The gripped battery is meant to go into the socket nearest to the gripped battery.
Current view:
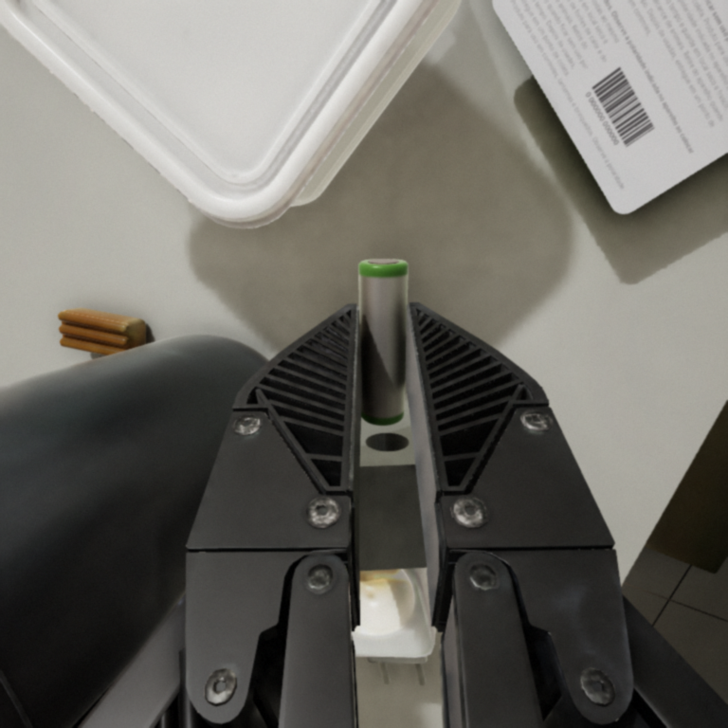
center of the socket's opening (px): (387, 441)
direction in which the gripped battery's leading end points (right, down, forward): [0.01, 0.93, 0.37]
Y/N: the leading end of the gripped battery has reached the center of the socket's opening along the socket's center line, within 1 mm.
no
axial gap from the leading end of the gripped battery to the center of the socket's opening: 10.1 mm
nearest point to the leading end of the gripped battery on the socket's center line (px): (387, 413)
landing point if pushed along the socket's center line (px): (382, 447)
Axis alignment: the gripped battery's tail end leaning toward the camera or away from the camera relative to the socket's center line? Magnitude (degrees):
7 degrees toward
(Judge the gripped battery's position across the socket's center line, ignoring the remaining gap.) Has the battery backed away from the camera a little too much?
No
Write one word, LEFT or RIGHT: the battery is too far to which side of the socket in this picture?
LEFT
